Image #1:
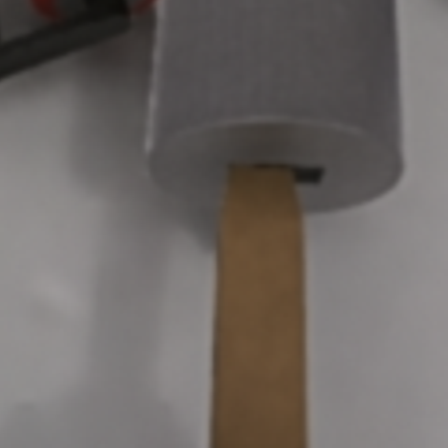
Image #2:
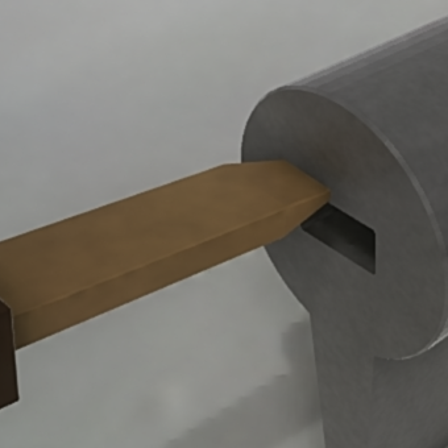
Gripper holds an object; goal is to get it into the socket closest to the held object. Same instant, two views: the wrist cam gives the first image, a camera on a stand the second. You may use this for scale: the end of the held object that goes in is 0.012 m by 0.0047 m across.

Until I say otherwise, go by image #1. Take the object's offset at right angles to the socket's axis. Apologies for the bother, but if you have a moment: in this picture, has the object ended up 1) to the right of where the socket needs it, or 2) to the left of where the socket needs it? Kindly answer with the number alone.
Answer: 2
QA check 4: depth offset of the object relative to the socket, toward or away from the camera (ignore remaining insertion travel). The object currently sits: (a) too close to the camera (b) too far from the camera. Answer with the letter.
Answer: a
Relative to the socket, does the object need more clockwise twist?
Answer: No.
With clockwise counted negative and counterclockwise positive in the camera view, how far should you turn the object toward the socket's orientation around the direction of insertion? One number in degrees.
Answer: +3°
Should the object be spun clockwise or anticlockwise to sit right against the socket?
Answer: anticlockwise
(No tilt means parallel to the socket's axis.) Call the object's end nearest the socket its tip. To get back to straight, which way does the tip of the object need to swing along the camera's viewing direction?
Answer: Toward the camera
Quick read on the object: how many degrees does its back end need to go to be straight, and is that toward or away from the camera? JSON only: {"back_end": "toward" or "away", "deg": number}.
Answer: {"back_end": "away", "deg": 7}
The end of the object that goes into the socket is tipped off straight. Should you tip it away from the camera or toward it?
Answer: toward
